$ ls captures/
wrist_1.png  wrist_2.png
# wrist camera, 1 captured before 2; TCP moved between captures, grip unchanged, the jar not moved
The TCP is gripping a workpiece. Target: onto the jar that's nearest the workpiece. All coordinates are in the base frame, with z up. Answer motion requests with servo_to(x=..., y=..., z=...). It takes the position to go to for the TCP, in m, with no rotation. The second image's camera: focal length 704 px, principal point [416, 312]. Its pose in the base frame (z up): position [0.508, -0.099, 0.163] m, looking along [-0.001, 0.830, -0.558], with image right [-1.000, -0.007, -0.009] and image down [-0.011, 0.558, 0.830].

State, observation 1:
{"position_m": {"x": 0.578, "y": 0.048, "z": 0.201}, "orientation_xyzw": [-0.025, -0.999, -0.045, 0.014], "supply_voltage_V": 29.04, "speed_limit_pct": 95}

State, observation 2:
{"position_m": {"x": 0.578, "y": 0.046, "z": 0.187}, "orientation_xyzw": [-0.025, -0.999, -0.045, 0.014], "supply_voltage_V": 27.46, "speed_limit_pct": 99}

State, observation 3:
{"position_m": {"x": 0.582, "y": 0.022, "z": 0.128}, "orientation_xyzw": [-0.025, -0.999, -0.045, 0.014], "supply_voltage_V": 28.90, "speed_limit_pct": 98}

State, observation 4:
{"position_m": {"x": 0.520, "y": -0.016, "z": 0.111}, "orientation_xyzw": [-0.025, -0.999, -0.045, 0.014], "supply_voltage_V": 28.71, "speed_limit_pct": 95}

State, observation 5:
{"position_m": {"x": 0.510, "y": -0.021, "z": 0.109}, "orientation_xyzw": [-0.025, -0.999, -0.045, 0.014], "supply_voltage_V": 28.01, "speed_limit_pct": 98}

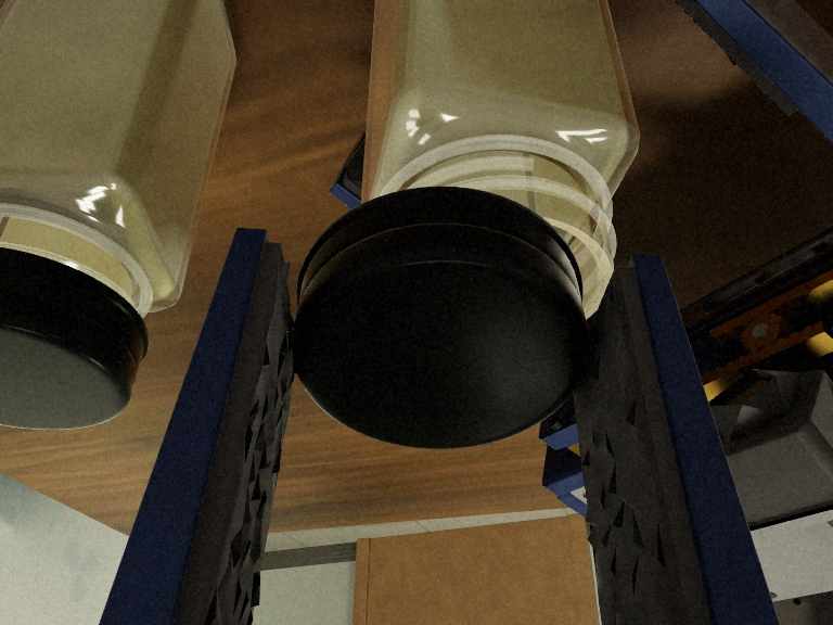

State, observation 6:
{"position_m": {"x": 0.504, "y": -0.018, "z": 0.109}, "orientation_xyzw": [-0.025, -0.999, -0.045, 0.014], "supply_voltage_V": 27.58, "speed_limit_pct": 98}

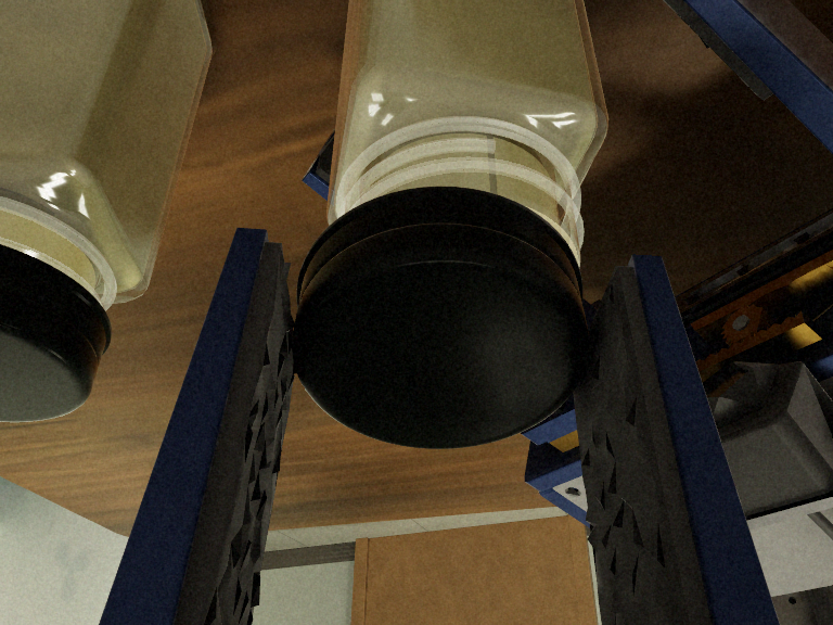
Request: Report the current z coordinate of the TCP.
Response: 0.109 m

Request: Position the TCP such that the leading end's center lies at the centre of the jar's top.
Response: servo_to(x=0.501, y=-0.019, z=0.105)
